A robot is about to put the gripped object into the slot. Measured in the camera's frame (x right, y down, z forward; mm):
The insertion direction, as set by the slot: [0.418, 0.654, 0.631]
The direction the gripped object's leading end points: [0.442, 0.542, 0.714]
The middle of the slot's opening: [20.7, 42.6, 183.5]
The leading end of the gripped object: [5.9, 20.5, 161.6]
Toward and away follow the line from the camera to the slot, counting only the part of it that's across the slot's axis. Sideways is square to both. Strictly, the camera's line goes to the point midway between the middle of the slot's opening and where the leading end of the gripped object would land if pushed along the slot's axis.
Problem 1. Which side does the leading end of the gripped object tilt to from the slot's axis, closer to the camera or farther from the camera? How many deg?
Farther, 6°

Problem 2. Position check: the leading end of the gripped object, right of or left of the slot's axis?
Left

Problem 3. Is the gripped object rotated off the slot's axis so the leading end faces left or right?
Right
